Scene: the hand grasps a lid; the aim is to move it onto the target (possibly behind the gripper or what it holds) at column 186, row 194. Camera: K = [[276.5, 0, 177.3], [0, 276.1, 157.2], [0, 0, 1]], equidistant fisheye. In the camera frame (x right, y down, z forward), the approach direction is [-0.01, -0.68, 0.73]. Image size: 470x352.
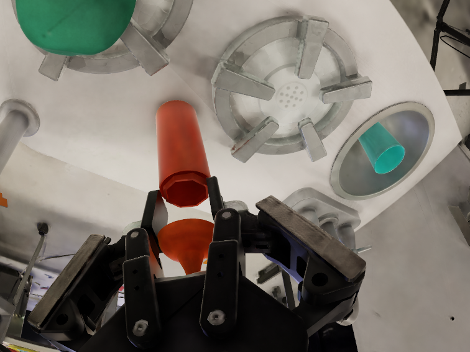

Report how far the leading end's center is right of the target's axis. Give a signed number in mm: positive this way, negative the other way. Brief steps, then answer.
Leading end at (188, 236), target at (186, 194)
Gap along the axis ≈ 30.6 mm
Pushed straight on, it lands at (186, 194)
Its miss has a component of 0.3 px right
Scale that way ≈ 1.59 px/mm
Offset = 0.3 / 1.59 = 0.2 mm
=> 0.2
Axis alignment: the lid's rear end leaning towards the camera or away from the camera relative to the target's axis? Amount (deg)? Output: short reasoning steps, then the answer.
Leading end at (188, 236)
20 mm back along its center line: (190, 267)
If it were straight, that would be at (189, 268)
The difference has a component of 0.8 px towards the camera
At about 0.76 px/mm, that's 0.8 / 0.76 = 1.1 mm
Its rear end leans asin(1.1 / 20) = 3° that way, so its leading end points away from the camera
=> 3 degrees towards
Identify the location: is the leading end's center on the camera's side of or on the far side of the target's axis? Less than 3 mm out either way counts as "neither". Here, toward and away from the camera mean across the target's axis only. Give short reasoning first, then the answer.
Leading end at (188, 236), target at (186, 194)
Gap along the axis ≈ 30.6 mm
Pushed straight on, it lands at (186, 194)
Its miss has a component of 0.8 px away from the camera
Scale that way ≈ 1.0 px/mm
Offset = 0.8 / 1.0 = 0.8 mm
=> neither
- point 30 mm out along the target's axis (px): (188, 234)
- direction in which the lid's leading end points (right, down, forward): [-0.04, -0.64, 0.77]
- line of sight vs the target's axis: 51 degrees
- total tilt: 3 degrees
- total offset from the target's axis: 0.8 mm
